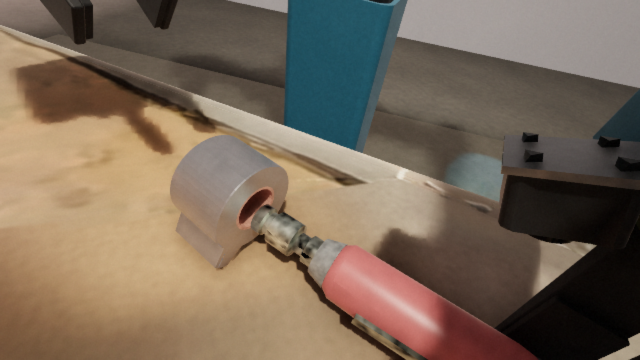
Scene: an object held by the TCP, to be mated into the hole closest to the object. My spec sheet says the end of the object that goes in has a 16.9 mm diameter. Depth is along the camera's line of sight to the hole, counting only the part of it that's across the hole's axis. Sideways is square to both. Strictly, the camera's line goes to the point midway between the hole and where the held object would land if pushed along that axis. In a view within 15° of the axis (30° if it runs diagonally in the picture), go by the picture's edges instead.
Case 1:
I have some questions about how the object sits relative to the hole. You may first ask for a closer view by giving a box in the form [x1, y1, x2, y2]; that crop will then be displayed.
[180, 130, 360, 310]
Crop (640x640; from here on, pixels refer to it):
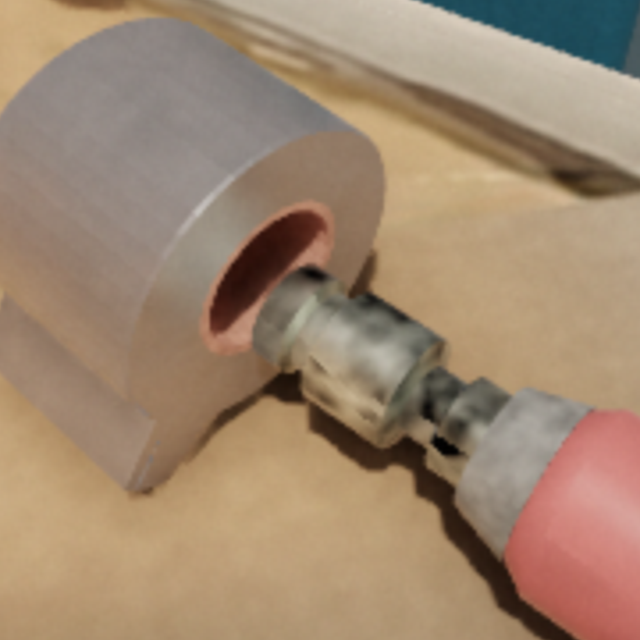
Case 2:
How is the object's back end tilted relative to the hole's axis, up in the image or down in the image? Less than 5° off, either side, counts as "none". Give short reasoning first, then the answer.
Leading end at (282, 305)
50 mm back along its center line: (577, 501)
If it were straight, that would be at (563, 521)
The difference has a component of 24.1 px up in the image
At about 8.08 px/mm, that's 24.1 / 8.08 = 3.0 mm
Its back end leans asin(3.0 / 50) = 3° that way, so its leading end points down in the image
So: none
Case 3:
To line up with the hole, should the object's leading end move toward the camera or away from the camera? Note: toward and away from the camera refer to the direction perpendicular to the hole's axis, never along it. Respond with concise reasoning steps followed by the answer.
Leading end at (282, 305), hole at (271, 278)
Gap along the axis ≈ 1.8 mm
Pushed straight in, it lands at (273, 298)
Its miss has a component of 14.1 px away from the camera
Scale that way ≈ 3.32 px/mm
Offset = 14.1 / 3.32 = 4.2 mm
So: toward
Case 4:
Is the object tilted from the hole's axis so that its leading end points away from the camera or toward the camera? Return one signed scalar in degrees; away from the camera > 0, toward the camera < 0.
-2
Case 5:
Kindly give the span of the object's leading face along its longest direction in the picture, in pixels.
106 px
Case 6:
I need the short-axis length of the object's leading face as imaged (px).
45 px
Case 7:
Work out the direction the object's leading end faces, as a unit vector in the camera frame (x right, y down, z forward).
[-0.83, -0.46, 0.32]
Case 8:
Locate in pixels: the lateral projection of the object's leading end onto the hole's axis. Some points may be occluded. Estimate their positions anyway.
(280, 285)
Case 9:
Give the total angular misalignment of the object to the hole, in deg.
4°
